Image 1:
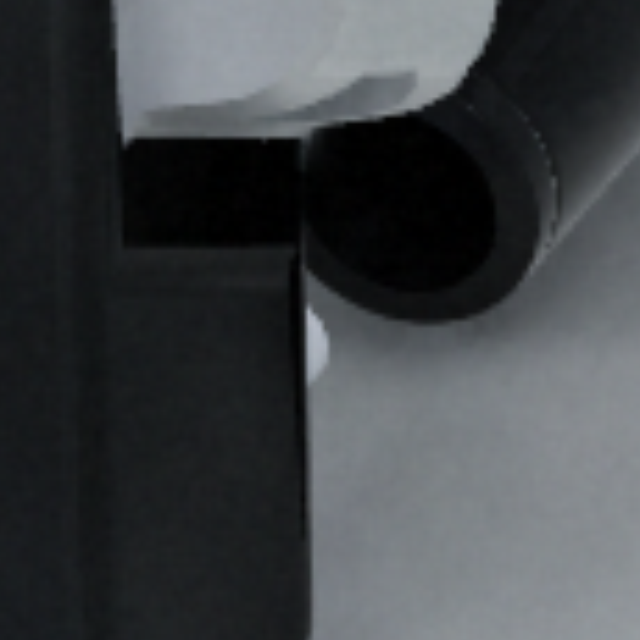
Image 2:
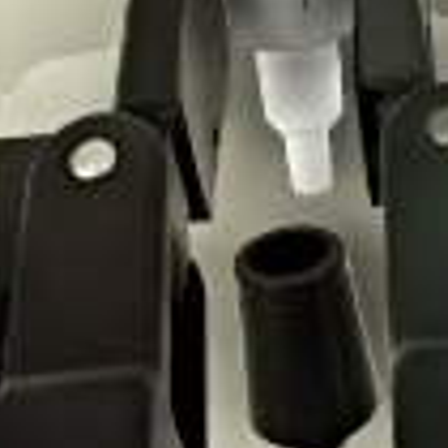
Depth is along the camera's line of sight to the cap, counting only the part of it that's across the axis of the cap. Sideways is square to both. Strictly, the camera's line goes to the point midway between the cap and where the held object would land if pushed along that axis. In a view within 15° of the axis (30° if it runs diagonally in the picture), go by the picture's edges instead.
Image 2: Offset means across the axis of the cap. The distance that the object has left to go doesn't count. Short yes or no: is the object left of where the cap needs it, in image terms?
No
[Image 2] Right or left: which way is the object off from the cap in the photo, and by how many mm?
Right, 5 mm
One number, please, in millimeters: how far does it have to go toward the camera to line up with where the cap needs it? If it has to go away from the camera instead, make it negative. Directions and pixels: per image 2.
+3 mm
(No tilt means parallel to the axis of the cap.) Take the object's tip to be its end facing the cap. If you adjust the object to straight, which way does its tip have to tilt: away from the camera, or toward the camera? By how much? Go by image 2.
Toward the camera, 5 degrees
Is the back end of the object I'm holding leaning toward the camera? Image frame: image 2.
Yes.
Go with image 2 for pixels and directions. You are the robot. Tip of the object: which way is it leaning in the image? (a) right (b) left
b
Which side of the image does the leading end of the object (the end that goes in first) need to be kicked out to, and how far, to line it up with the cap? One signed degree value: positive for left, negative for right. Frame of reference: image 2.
-3°
